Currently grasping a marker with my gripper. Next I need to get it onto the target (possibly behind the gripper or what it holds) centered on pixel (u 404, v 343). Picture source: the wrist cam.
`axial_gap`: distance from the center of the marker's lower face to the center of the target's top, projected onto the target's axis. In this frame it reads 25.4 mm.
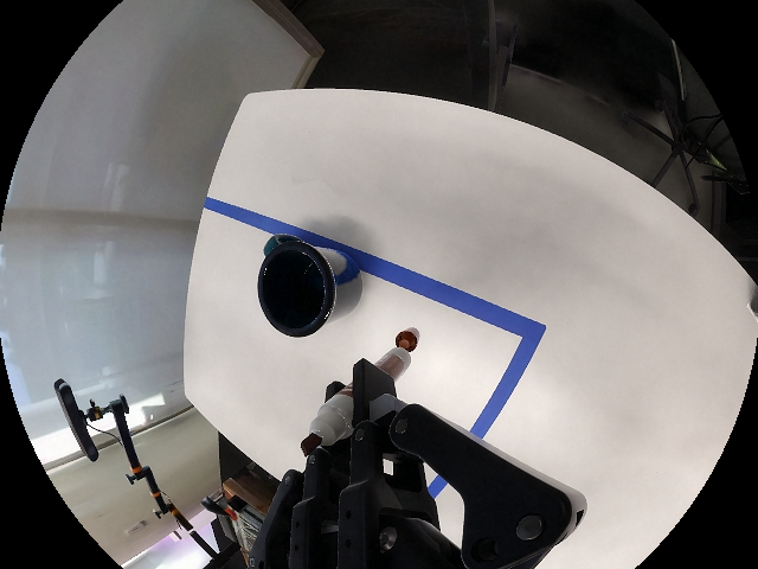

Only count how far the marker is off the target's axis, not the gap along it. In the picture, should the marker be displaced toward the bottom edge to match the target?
No
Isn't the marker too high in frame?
No
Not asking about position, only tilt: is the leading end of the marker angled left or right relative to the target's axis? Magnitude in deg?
Right, 2 deg
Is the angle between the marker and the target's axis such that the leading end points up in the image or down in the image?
Down
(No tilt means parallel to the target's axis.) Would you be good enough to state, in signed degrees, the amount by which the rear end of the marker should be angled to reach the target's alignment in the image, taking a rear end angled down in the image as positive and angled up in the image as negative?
+2°
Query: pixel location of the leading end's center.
(399, 359)
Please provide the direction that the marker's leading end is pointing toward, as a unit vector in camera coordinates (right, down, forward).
[0.35, -0.03, 0.93]
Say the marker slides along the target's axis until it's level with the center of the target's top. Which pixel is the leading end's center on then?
(407, 348)
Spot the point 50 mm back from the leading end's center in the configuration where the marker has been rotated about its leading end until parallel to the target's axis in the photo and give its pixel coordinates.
(375, 388)
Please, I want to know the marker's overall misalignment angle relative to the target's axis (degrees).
2 deg
